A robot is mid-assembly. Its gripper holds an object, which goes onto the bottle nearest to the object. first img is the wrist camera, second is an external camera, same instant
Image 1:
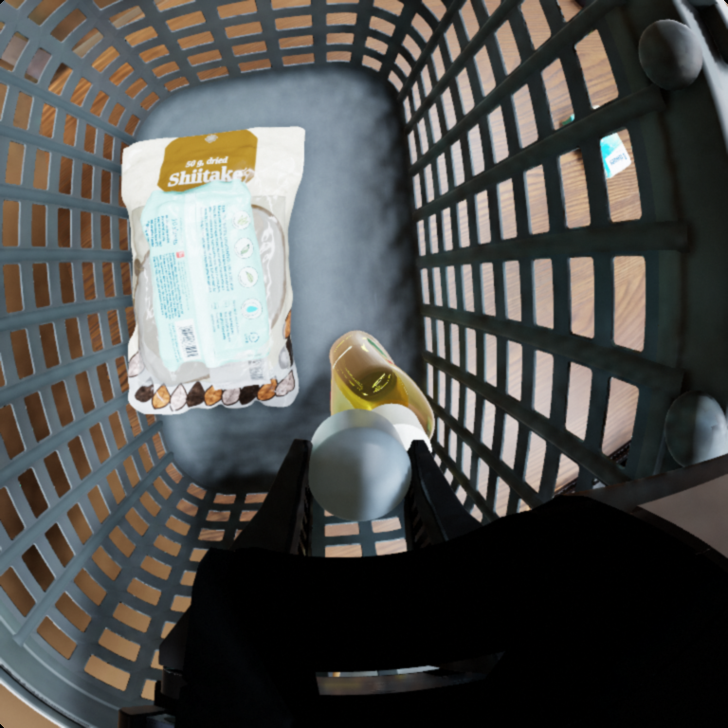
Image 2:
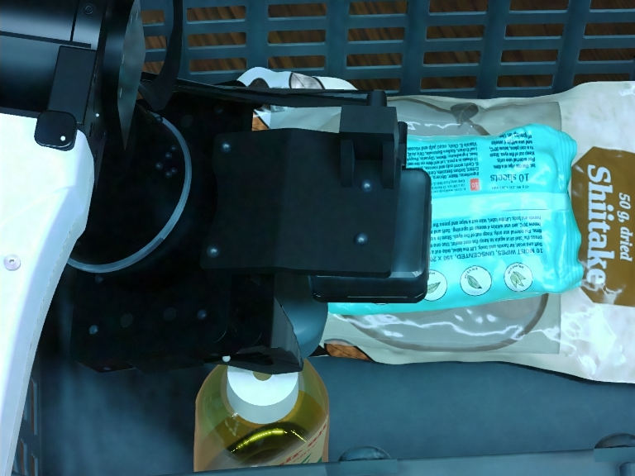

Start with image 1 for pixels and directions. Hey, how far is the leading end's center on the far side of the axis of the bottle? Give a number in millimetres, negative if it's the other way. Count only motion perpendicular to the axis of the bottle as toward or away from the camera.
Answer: -10.2

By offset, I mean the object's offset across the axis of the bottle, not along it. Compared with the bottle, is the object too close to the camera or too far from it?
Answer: Too close

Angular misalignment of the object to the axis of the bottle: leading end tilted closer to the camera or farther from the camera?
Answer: farther
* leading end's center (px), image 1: (356, 452)
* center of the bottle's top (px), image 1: (398, 456)
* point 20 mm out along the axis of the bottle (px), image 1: (408, 483)
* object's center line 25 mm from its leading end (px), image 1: (361, 484)
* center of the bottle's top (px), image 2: (262, 370)
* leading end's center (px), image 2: (280, 324)
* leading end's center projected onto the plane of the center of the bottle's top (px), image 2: (280, 330)
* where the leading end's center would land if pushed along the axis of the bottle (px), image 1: (355, 444)

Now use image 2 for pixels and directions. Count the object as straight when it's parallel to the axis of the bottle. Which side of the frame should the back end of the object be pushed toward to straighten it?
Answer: Left

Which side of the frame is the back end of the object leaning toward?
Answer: Right

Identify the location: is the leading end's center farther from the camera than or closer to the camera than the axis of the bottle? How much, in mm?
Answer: farther, 17.1 mm

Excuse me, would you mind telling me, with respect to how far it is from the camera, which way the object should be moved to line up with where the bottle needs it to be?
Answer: Nearer the camera
